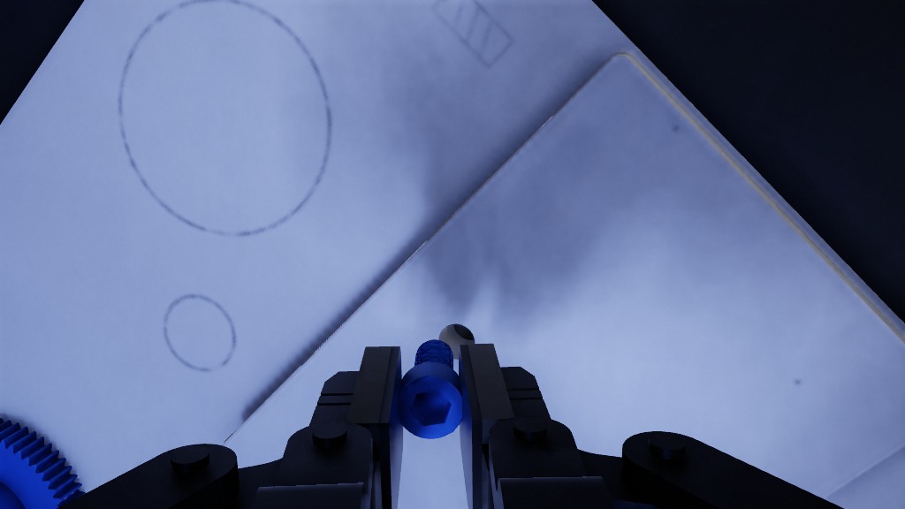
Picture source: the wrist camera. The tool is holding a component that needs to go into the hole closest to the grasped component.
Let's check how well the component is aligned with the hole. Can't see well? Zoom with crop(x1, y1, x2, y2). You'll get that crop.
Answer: crop(320, 250, 490, 420)
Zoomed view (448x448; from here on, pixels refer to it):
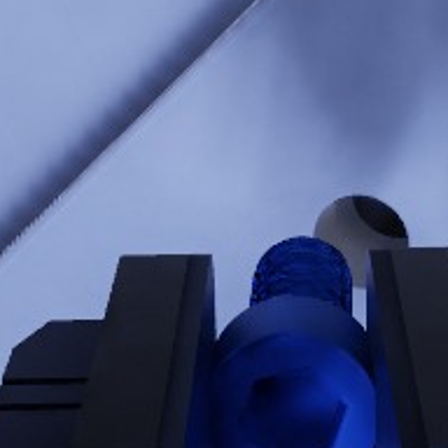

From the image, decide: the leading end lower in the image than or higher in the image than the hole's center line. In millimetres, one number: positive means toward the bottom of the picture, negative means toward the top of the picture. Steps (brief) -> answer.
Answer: Leading end at (302, 281), hole at (360, 242)
Gap along the axis ≈ 18.1 mm
Pushed straight in, it lands at (356, 212)
Its miss has a component of 29.8 px toward the top of the picture
Scale that way ≈ 10.21 px/mm
Offset = 29.8 / 10.21 = 2.9 mm
=> -2.9

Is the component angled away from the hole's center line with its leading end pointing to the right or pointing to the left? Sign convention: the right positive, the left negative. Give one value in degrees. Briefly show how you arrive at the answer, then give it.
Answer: Leading end at (302, 281)
20 mm back along its center line: (294, 374)
If it were straight, that would be at (230, 374)
The difference has a component of 61.8 px to the right
At about 12.79 px/mm, that's 61.8 / 12.79 = 4.8 mm
Its tail end leans asin(4.8 / 20) = 14° that way, so its leading end points to the left
=> -14

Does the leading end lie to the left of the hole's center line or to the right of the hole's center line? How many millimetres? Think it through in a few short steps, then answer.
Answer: Leading end at (302, 281), hole at (360, 242)
Gap along the axis ≈ 18.1 mm
Pushed straight in, it lands at (356, 212)
Its miss has a component of 4.9 px to the left
Scale that way ≈ 10.49 px/mm
Offset = 4.9 / 10.49 = 0.5 mm
=> Left, 0.5 mm
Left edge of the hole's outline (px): (313, 238)
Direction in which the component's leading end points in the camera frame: [0.01, -0.22, 0.97]
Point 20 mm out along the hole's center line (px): (302, 322)
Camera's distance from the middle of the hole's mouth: 19.5 cm
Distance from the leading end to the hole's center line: 3.0 mm
